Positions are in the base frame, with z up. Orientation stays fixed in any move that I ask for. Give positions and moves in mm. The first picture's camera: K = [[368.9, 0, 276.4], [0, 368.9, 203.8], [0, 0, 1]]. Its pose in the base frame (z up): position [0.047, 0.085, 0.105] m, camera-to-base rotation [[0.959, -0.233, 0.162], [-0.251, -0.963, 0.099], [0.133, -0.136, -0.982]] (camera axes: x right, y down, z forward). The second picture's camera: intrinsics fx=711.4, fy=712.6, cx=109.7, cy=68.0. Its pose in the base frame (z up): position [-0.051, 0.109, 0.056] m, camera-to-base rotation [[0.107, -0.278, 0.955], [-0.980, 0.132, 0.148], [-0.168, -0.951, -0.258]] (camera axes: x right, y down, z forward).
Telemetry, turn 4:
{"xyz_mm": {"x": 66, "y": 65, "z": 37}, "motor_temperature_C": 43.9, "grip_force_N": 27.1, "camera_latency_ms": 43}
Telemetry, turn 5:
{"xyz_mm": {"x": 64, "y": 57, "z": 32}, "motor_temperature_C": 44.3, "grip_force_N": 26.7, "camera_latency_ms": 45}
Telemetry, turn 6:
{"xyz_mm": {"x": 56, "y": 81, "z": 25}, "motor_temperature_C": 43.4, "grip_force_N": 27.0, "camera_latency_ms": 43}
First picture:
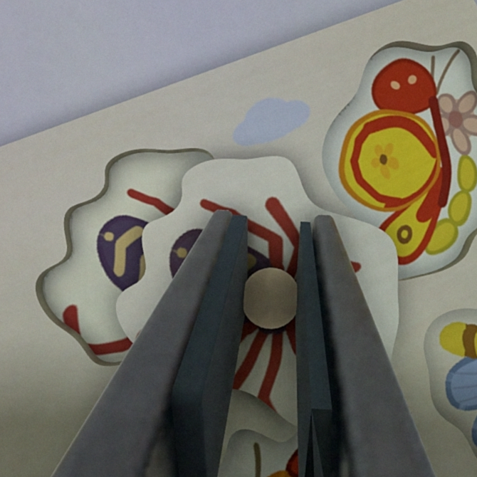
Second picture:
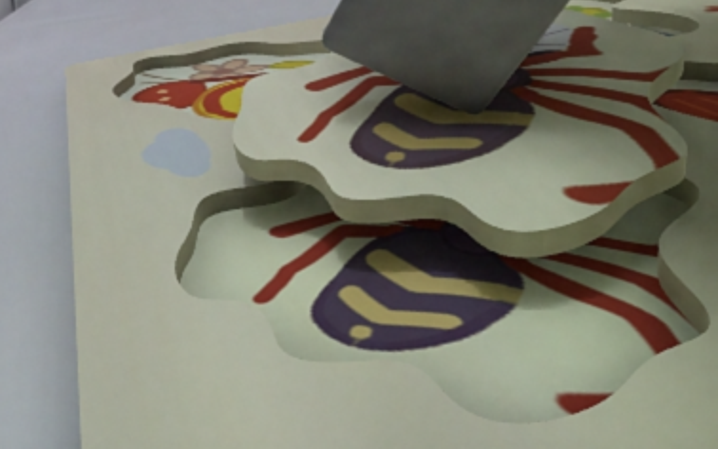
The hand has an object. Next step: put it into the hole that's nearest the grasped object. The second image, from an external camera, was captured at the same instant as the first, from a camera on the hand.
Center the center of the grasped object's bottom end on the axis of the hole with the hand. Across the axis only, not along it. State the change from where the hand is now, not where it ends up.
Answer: {"x": -18, "y": 9, "z": 0}
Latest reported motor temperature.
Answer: 43.4 C
